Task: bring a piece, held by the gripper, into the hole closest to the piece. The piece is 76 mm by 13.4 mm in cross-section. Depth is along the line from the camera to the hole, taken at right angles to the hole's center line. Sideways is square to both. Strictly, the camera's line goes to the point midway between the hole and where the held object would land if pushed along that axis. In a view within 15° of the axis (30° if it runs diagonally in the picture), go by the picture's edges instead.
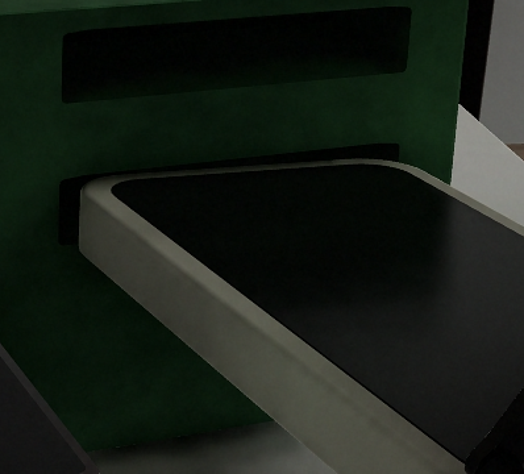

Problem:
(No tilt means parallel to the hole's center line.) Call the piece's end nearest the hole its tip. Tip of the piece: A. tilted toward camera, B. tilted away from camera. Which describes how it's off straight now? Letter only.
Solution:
B
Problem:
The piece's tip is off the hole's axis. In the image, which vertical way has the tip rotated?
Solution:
Down
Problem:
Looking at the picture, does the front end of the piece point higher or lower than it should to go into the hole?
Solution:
lower
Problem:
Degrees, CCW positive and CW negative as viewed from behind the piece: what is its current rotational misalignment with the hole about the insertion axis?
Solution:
-2°
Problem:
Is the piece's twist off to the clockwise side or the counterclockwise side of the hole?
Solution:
clockwise
